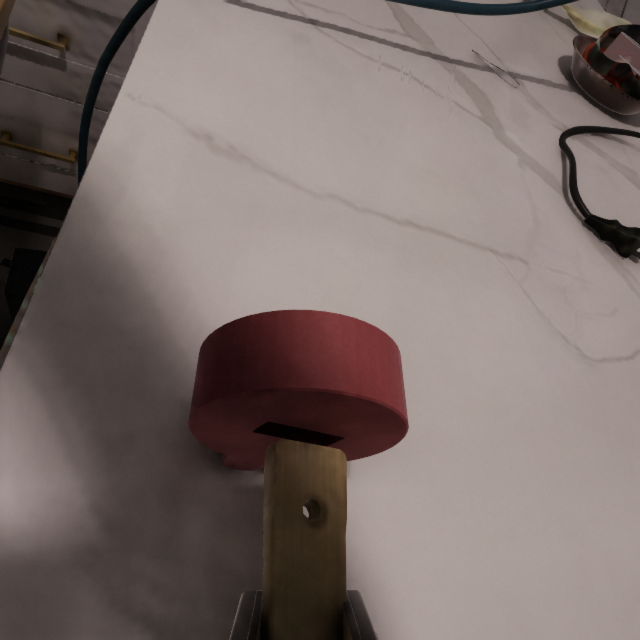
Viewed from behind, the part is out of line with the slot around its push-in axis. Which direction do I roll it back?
Clockwise

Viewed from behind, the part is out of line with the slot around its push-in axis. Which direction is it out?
Counterclockwise

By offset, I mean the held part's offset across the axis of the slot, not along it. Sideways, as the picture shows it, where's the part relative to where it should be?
Too far right

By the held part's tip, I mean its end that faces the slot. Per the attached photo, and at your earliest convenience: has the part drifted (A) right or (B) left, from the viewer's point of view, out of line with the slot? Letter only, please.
A

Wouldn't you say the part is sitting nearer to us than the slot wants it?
Yes

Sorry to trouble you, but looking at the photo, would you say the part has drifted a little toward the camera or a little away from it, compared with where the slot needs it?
toward
